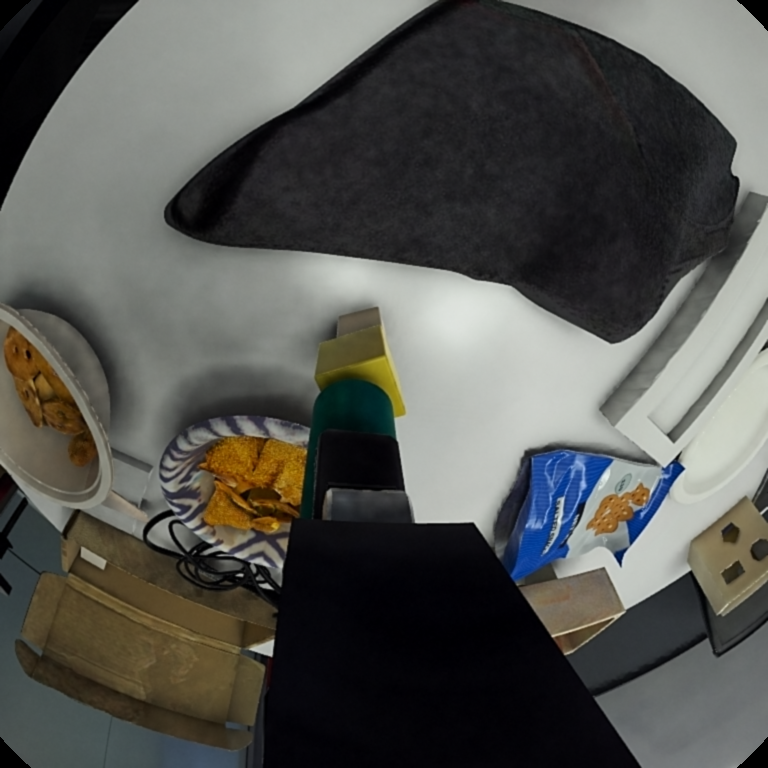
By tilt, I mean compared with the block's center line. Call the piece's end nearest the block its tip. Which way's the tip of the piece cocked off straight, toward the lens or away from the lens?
Toward
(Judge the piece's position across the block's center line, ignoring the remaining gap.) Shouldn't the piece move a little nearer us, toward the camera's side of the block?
Yes
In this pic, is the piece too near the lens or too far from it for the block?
Too far
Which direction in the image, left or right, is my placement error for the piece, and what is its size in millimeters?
Left, 3.3 mm
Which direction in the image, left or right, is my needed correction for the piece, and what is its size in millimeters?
Right, 3.3 mm
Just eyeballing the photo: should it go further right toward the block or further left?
It should go further right.
